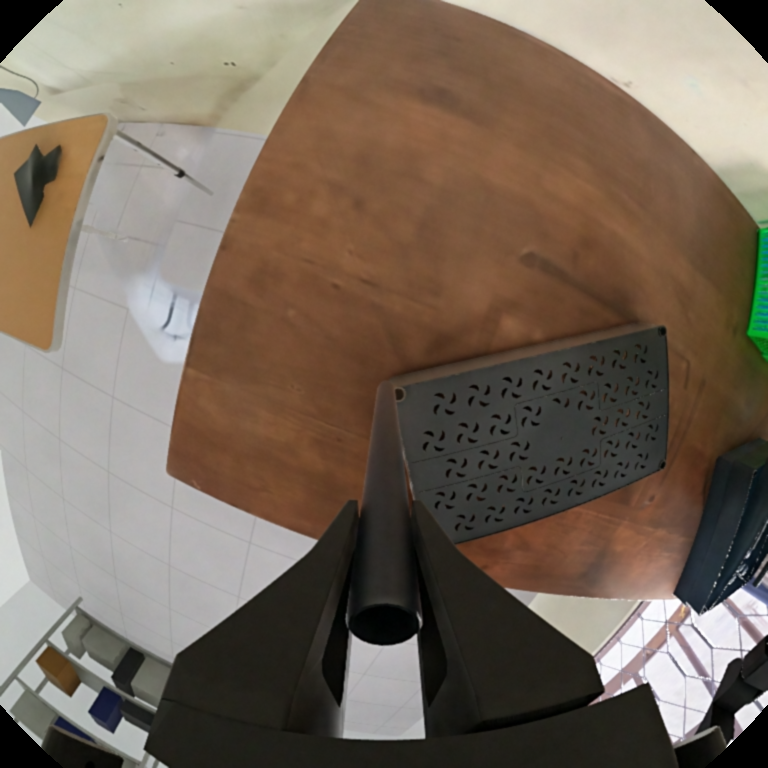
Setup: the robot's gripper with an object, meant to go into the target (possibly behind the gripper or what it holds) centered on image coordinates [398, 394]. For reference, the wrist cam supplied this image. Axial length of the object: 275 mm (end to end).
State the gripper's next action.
Move the object 13.8 mm to the right and 15.3 mm toward the bottom of the picture. Then push it straight in.
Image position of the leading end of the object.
(385, 386)
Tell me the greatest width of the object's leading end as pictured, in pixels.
13 px
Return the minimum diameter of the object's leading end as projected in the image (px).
13 px
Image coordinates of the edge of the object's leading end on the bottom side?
(385, 393)
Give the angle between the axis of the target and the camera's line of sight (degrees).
13°
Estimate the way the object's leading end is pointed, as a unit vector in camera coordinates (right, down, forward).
[0.01, -0.17, 0.99]
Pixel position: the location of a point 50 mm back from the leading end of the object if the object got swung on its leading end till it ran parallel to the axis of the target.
(387, 398)
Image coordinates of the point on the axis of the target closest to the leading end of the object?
(400, 402)
